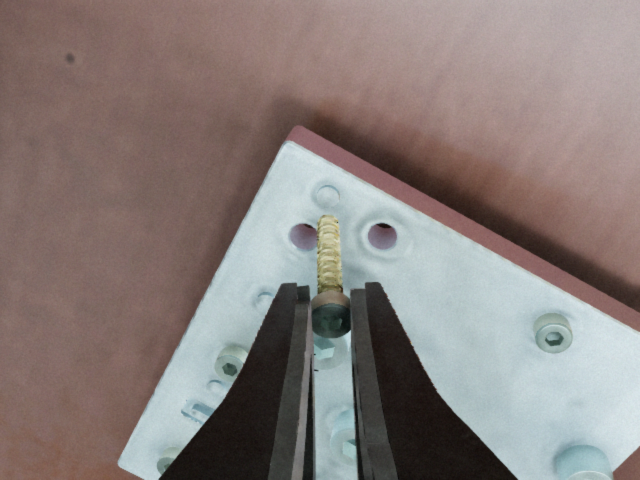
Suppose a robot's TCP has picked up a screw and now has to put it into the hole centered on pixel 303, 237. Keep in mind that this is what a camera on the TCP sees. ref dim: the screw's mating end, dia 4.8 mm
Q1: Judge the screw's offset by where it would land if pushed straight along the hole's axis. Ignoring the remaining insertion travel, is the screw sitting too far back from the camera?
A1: No.
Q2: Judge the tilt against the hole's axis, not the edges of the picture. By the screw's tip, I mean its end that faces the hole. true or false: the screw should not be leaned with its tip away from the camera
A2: false
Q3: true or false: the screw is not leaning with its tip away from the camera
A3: true
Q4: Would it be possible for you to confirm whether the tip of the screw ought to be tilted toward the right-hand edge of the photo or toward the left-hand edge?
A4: It ought to be tilted toward the right-hand edge.
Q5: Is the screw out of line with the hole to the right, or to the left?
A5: right
